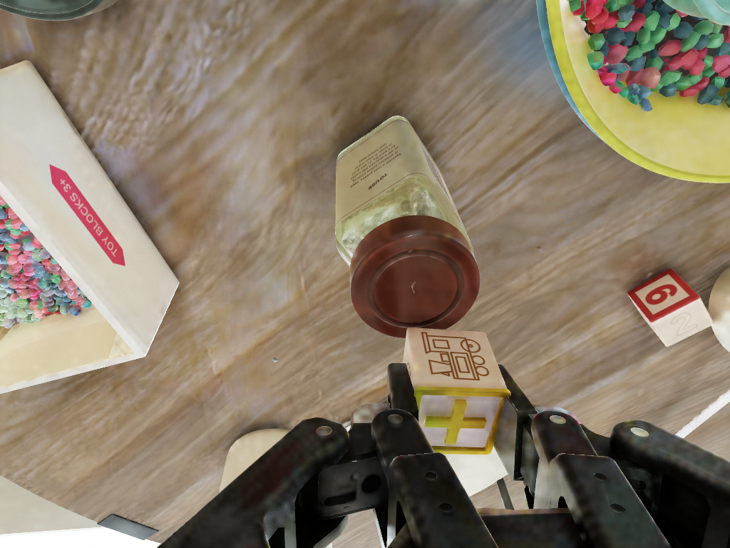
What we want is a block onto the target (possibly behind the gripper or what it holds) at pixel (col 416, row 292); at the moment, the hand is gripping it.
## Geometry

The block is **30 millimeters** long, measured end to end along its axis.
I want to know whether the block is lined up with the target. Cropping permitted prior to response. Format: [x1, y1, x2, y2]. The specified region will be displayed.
[240, 140, 600, 500]
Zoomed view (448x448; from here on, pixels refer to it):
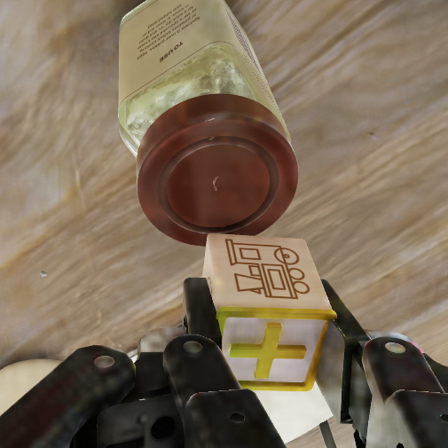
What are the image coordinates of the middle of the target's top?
(219, 189)
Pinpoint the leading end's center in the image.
(249, 273)
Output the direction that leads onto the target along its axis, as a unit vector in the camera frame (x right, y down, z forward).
[-0.05, -0.59, 0.81]
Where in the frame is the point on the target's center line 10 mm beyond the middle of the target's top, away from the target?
(224, 213)
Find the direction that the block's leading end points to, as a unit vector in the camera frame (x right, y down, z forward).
[-0.01, -0.52, 0.86]
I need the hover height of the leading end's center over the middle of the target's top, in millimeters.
5
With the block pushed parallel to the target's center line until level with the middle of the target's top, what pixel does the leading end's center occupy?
(246, 262)
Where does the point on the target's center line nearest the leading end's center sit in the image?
(221, 200)
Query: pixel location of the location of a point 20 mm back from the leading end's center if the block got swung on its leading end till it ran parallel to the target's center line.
(262, 328)
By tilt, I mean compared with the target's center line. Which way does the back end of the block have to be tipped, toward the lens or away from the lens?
Away from the lens
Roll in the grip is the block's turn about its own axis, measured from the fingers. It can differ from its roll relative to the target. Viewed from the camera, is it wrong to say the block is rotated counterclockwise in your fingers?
Yes
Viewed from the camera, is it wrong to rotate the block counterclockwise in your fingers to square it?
No
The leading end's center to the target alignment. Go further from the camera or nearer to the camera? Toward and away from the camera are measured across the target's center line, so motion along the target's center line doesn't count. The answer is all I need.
nearer
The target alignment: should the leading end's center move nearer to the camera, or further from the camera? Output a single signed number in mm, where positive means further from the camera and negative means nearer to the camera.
-30
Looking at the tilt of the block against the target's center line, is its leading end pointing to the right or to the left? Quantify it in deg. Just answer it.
1.0 degrees right
